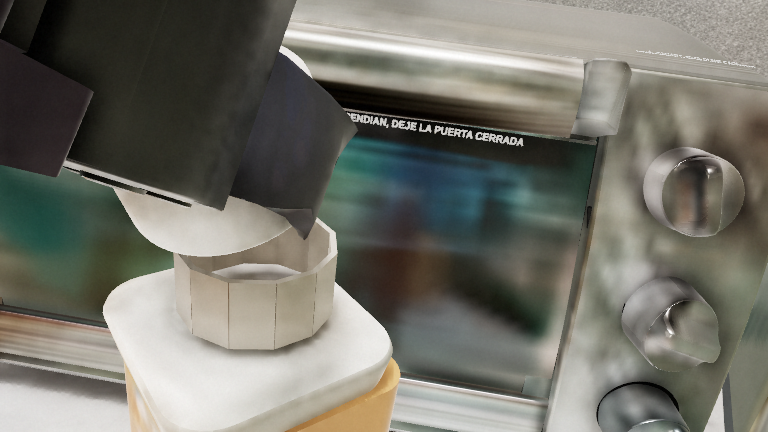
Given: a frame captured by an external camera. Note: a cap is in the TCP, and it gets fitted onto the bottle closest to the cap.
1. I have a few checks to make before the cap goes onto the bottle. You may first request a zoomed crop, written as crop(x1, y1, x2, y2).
crop(80, 70, 440, 430)
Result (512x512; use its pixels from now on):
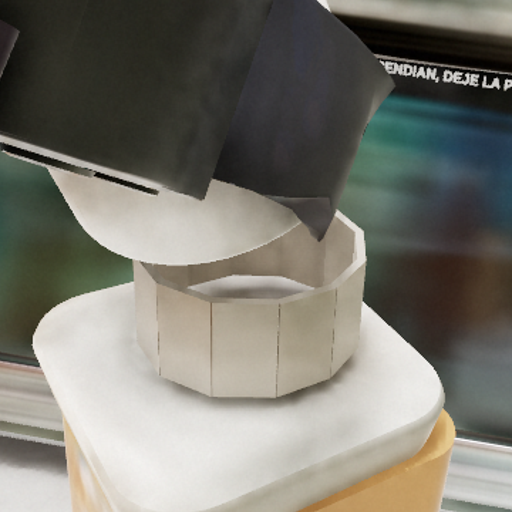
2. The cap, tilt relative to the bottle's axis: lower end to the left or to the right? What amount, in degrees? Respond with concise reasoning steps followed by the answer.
Lower end at (218, 154)
10 mm back along its center line: (196, 103)
If it were straight, that would be at (217, 89)
The difference has a component of 21.0 px to the left
At about 7.38 px/mm, that's 21.0 / 7.38 = 2.8 mm
Its back end leans asin(2.8 / 10) = 16° that way, so its lower end points to the right
So: 16° right
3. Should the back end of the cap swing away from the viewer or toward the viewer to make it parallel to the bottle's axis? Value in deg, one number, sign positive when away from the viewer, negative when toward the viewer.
20
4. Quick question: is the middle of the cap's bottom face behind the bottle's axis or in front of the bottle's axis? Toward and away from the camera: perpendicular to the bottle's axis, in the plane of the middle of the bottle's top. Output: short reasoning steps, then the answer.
Lower end at (218, 154), bottle at (253, 241)
Gap along the axis ≈ 17.1 mm
Pushed straight on, it lands at (218, 254)
Its miss has a component of 12.4 px toward the viewer
Scale that way ≈ 3.19 px/mm
Offset = 12.4 / 3.19 = 3.9 mm
So: In front
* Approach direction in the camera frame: [-0.11, 0.88, 0.45]
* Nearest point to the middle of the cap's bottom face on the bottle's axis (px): (255, 144)
